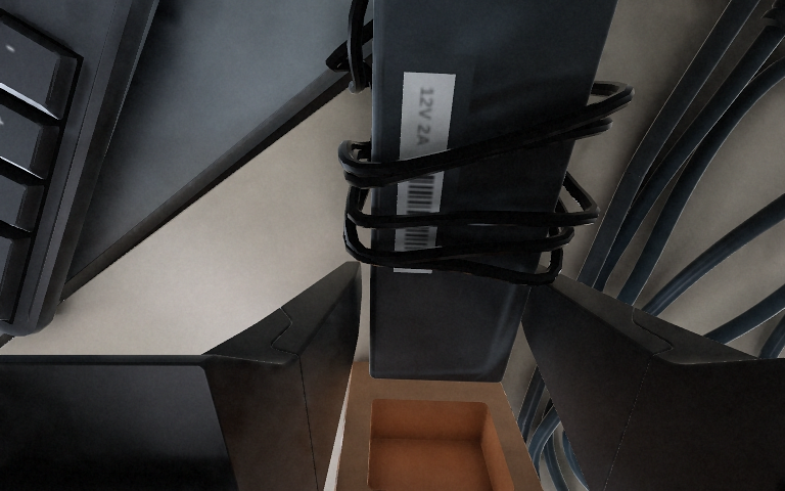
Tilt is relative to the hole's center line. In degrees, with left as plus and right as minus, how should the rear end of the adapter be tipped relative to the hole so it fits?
+2°

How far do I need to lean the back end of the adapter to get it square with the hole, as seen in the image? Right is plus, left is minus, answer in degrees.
-2°

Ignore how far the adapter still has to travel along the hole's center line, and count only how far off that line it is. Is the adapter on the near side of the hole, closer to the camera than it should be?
No

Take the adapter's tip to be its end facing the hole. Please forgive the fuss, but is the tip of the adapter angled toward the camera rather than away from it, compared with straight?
No

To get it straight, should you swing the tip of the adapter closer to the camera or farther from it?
closer

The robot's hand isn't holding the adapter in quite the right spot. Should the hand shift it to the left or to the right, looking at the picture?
It should shift it to the right.
